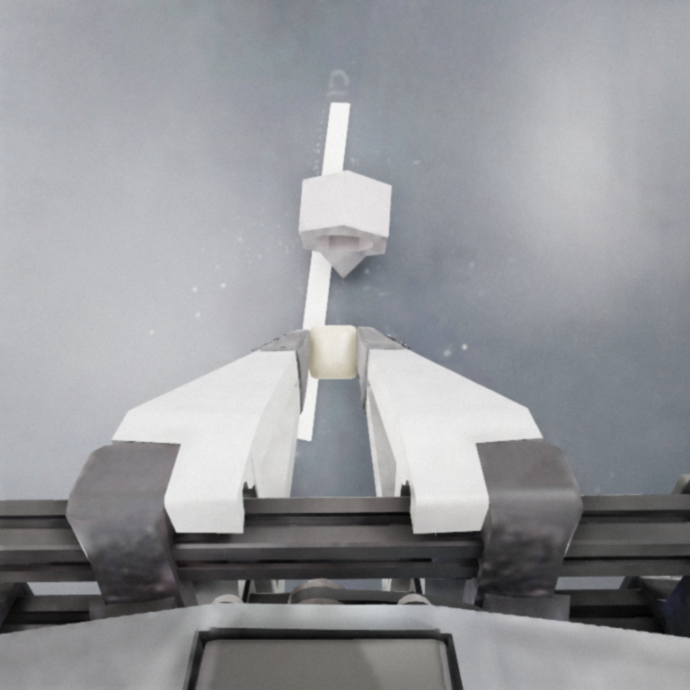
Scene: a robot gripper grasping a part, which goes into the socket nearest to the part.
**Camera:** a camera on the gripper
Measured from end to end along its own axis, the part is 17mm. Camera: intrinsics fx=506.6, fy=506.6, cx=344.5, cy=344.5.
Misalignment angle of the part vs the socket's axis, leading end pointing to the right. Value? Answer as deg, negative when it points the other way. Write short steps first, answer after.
Leading end at [333, 326]
10 mm back along its center line: [333, 356]
If it were straight, that would be at [331, 356]
The difference has a component of 2.2 px to the right
At about 3.06 px/mm, that's 2.2 / 3.06 = 0.7 mm
Its rear end leans asin(0.7 / 10) = 4° that way, so its leading end points to the left
Answer: -4
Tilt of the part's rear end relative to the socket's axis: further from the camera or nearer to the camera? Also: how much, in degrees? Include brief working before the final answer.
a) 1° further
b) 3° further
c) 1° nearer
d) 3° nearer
If it were straight, the part would be seen about 80° from end-on
It's seen about 77° from end-on
Its rear end leans 80 - 77 = 3° nearer to the camera, so its leading end points further from the camera
Answer: d
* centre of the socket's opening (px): [343, 243]
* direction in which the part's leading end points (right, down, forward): [-0.01, -0.98, 0.20]
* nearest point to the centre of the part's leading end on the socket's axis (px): [337, 326]
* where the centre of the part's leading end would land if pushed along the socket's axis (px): [339, 244]
